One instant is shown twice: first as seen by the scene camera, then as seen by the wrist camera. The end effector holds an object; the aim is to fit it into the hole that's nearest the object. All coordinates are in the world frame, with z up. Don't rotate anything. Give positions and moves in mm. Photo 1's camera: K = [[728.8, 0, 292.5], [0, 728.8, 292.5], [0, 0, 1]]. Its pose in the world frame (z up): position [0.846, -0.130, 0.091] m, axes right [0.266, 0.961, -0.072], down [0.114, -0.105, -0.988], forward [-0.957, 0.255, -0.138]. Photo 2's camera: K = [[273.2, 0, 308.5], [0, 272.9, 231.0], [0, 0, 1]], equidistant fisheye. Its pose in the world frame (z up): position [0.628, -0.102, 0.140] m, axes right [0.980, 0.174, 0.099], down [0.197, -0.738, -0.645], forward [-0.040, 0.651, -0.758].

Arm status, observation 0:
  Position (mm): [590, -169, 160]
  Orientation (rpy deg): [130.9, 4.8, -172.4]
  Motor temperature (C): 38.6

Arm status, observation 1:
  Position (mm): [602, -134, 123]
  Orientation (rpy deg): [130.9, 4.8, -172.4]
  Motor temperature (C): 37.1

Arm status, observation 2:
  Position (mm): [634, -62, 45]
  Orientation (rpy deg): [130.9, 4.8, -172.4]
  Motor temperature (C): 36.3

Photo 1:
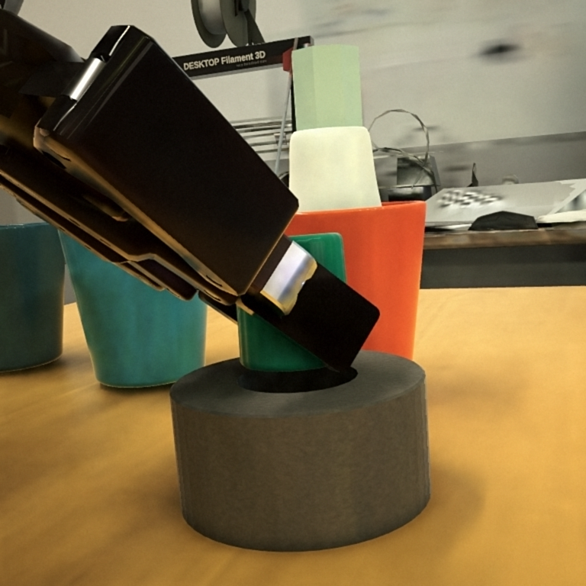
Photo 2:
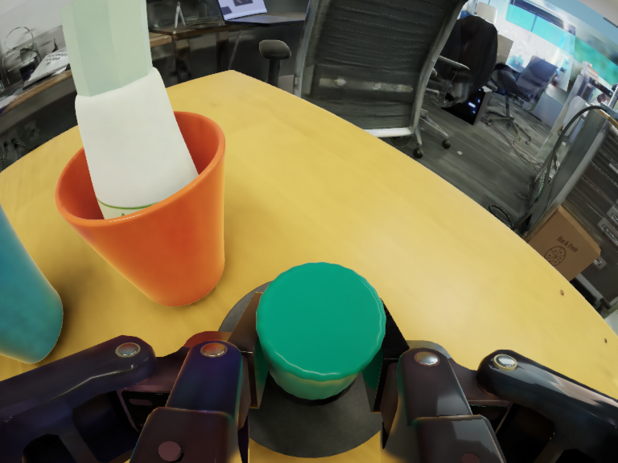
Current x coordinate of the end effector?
634 mm

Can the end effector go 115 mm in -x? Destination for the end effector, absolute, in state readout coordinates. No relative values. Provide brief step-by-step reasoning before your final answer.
Now at [634, -62, 45]
Move by [-115, 0, 0]
x: 634 - 115 = 519
y: -62 + 0 = -62
z: 45 + 0 = 45
Answer: [519, -62, 45]

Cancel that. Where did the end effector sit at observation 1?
[602, -134, 123]
